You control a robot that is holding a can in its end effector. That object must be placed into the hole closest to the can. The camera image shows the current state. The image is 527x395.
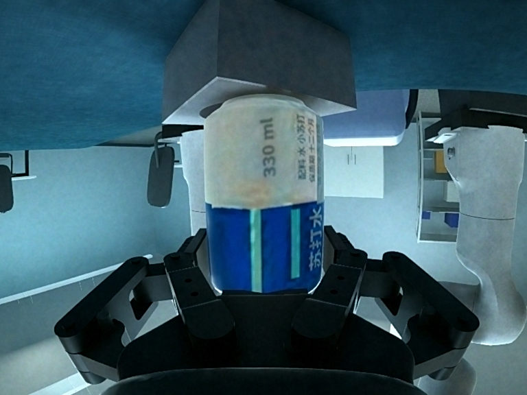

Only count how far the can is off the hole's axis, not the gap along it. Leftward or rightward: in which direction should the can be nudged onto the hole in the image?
Leftward

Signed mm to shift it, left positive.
7.4 mm

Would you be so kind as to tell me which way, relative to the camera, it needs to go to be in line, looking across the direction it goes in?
Away from the camera

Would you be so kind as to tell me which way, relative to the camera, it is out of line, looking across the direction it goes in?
Toward the camera

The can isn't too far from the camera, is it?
No, it isn't.
